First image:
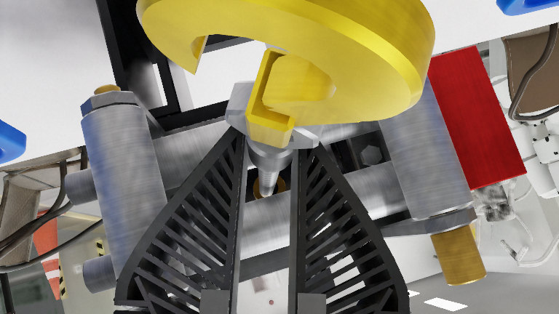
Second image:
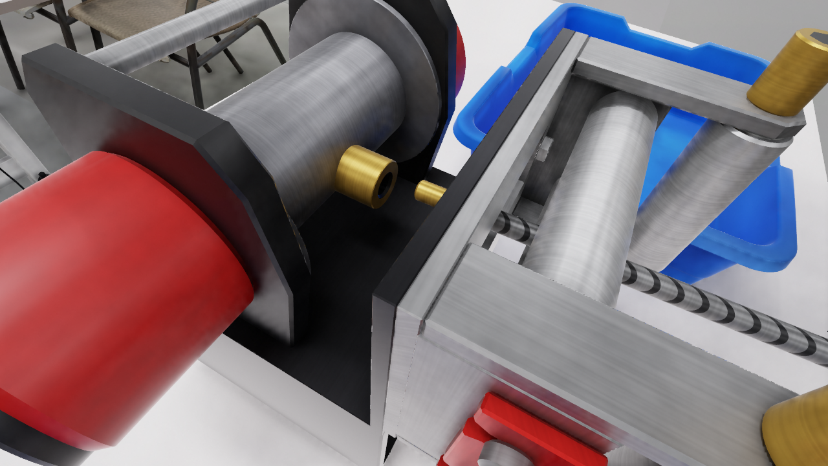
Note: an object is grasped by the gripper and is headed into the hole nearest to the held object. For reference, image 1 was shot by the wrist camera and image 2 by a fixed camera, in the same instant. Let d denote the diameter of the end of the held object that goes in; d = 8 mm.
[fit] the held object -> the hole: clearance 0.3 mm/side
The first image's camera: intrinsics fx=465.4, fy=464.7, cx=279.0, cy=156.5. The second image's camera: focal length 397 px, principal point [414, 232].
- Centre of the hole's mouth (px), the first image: [269, 188]
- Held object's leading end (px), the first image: [266, 190]
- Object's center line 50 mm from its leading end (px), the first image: [267, 182]
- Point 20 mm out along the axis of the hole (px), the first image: [270, 183]
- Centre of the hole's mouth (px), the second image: [385, 185]
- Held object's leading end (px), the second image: [418, 189]
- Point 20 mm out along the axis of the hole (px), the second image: [431, 206]
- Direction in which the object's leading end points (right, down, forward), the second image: [-0.89, -0.39, 0.26]
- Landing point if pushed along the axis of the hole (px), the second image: [389, 175]
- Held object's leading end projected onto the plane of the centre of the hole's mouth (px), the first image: [266, 193]
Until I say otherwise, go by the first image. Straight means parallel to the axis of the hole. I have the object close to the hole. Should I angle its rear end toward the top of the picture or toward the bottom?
Top
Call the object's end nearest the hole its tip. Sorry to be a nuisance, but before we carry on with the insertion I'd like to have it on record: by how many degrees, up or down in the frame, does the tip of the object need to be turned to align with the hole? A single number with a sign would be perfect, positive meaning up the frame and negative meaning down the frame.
-2.7°
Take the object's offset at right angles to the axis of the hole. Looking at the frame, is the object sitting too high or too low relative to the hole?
Too low
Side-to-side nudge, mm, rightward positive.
2.0 mm
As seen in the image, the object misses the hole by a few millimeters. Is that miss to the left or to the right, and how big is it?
To the left, 2.0 mm
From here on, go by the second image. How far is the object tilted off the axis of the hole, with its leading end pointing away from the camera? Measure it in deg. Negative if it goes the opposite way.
1.2
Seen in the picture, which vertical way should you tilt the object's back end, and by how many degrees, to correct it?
Down, 2.5°
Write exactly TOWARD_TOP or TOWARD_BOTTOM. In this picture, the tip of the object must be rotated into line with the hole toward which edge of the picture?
TOWARD_TOP
